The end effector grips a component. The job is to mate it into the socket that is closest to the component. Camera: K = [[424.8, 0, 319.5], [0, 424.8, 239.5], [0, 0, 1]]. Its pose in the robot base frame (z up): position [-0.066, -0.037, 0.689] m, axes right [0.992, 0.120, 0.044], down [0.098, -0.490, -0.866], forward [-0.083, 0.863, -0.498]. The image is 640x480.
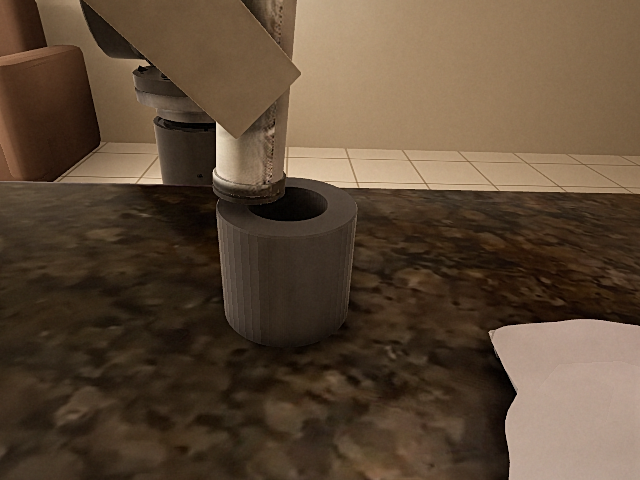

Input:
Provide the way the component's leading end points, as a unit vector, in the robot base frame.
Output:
[-0.07, -0.03, -1.00]

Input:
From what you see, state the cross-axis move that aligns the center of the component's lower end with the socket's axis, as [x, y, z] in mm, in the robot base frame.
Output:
[11.0, -0.2, 0.0]

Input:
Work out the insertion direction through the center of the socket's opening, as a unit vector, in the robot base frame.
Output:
[0.00, 0.00, -1.00]

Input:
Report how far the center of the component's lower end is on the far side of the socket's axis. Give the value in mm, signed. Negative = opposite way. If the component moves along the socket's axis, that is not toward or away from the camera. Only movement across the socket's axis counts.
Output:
3

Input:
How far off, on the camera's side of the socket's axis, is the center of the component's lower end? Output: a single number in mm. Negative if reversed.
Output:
-3

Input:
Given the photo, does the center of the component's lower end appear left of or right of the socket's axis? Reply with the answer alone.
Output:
Left

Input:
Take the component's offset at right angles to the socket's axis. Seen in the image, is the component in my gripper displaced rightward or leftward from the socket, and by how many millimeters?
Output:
Leftward, 11 mm

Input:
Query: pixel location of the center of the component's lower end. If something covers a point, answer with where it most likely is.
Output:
x=249, y=191

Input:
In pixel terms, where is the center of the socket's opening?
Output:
x=287, y=202

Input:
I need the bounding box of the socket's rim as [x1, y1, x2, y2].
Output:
[246, 186, 327, 221]

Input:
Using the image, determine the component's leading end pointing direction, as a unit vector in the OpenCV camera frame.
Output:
[-0.11, 0.87, 0.47]

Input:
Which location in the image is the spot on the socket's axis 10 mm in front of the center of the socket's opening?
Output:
x=287, y=169

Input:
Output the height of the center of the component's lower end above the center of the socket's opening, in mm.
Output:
2 mm

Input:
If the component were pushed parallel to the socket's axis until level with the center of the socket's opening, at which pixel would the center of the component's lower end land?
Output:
x=249, y=198

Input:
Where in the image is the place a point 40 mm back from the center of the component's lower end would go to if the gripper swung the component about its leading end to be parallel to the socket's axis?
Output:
x=243, y=35
